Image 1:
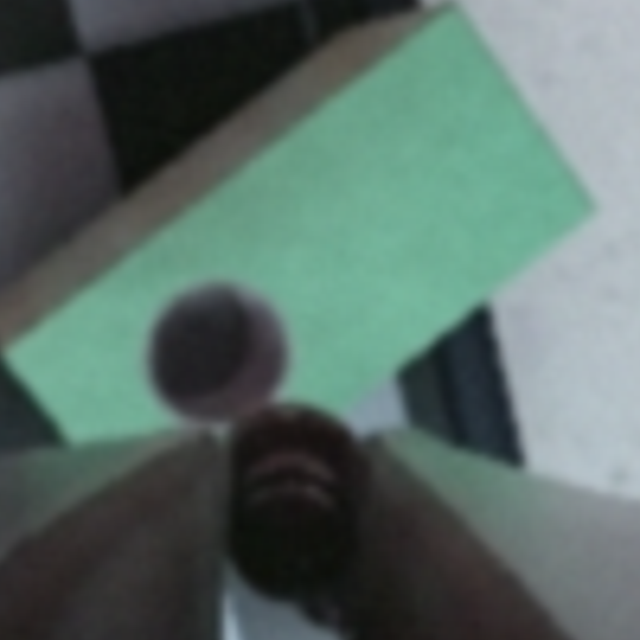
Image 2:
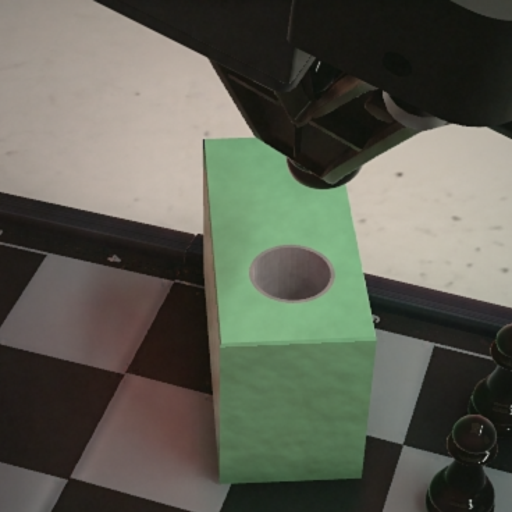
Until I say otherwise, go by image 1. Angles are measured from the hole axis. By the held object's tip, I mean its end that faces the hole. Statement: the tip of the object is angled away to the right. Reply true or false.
true
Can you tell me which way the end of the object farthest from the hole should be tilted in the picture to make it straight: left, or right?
Right
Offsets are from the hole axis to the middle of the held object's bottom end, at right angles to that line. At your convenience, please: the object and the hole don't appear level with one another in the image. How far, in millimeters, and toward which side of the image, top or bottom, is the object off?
Toward the bottom, 5.3 mm
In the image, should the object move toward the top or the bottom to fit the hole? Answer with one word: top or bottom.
top
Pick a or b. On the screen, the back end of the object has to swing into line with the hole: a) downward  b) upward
a
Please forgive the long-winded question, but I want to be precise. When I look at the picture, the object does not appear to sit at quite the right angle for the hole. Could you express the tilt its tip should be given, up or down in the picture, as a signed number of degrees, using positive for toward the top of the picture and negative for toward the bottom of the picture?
+2.4°
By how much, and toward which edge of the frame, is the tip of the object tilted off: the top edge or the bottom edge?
2.4° toward the bottom edge
